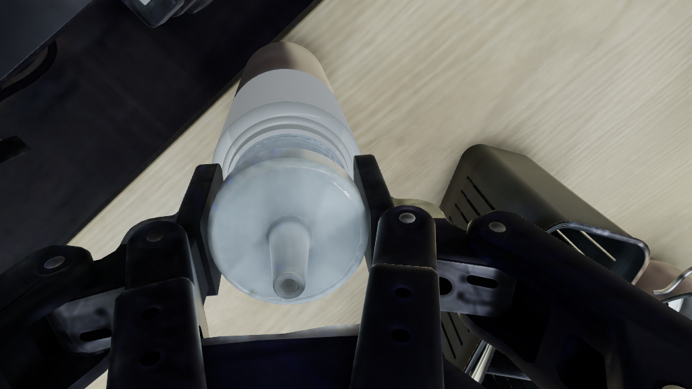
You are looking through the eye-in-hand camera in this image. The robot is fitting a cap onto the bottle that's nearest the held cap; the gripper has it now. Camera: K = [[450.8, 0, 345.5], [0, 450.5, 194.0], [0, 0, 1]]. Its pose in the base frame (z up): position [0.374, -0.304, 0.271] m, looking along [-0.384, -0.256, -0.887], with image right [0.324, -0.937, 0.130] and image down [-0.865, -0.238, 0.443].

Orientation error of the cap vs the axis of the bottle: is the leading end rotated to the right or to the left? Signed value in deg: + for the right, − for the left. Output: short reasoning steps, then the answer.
Leading end at (289, 220)
30 mm back along its center line: (289, 277)
If it were straight, that would be at (292, 291)
The difference has a component of 2.7 px to the left
At about 4.89 px/mm, that's 2.7 / 4.89 = 0.6 mm
Its rear end leans asin(0.6 / 30) = 1° that way, so its leading end points to the right
Final answer: 1

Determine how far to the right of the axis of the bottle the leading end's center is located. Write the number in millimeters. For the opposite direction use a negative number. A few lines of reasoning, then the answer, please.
Leading end at (289, 220), bottle at (290, 196)
Gap along the axis ≈ 14.2 mm
Pushed straight on, it lands at (288, 196)
Its miss has a component of 1.2 px to the left
Scale that way ≈ 3.42 px/mm
Offset = 1.2 / 3.42 = 0.4 mm
Final answer: -0.4

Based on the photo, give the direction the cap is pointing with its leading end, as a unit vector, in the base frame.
[-0.11, -0.05, -0.99]

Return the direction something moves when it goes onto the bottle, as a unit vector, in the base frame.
[0.00, 0.00, -1.00]

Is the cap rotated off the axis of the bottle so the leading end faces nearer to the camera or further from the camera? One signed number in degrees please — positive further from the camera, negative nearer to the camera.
7

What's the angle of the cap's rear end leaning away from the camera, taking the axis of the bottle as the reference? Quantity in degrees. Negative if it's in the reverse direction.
-7
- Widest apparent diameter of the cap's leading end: 151 px
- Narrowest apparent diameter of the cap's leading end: 137 px
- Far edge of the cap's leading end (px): (292, 285)
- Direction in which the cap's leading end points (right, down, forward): [-0.11, -0.33, 0.94]
